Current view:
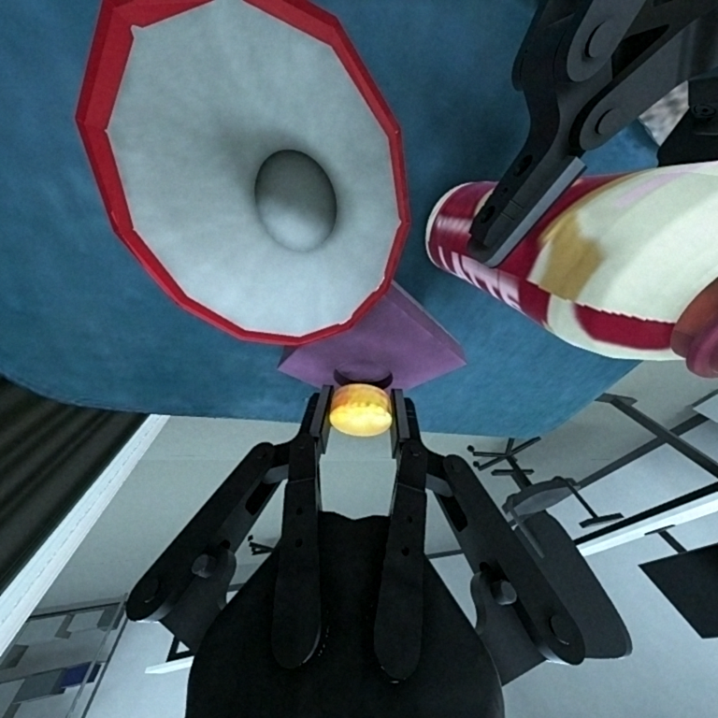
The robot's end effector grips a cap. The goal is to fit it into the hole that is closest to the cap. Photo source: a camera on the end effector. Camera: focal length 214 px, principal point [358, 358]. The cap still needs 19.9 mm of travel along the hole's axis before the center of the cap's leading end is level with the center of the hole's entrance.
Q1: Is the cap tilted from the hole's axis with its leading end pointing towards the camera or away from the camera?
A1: away
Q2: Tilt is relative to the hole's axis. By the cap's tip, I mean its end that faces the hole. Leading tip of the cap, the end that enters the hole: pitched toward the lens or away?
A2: Away
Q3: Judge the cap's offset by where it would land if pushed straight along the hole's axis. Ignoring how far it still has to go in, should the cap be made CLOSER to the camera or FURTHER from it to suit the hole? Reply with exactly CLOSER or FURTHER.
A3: FURTHER
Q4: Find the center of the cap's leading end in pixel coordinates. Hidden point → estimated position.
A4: [361, 400]
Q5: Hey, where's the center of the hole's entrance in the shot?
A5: [362, 378]
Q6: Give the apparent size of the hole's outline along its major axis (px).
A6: 60
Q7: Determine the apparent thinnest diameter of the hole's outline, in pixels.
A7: 32
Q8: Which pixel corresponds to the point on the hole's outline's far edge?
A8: [361, 392]
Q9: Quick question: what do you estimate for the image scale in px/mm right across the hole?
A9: 1.4
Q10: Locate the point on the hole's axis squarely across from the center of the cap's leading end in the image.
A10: [361, 402]
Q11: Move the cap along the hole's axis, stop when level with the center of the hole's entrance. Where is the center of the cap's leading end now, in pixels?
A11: [362, 375]
